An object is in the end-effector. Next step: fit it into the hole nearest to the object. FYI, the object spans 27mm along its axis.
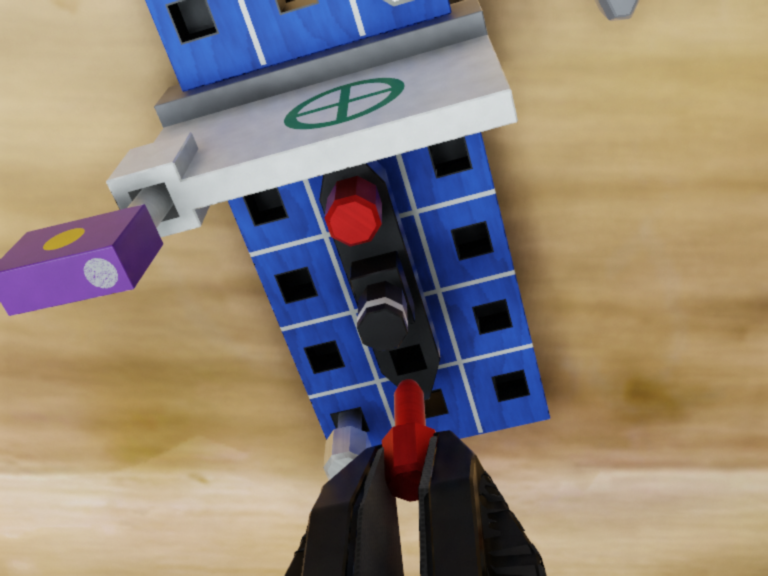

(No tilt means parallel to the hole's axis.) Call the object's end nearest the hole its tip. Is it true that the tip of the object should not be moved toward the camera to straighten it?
Yes

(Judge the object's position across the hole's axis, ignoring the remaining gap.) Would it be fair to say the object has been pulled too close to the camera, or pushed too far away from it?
pulled

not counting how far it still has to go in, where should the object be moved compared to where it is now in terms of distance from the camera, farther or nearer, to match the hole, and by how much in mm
farther, 8.0 mm
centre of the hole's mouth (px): (408, 360)
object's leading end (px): (408, 385)
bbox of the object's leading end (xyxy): [396, 376, 420, 393]
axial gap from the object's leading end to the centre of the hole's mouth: 21.2 mm
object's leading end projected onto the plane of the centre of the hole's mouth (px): (406, 332)
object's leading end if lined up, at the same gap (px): (410, 414)
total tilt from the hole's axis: 9°
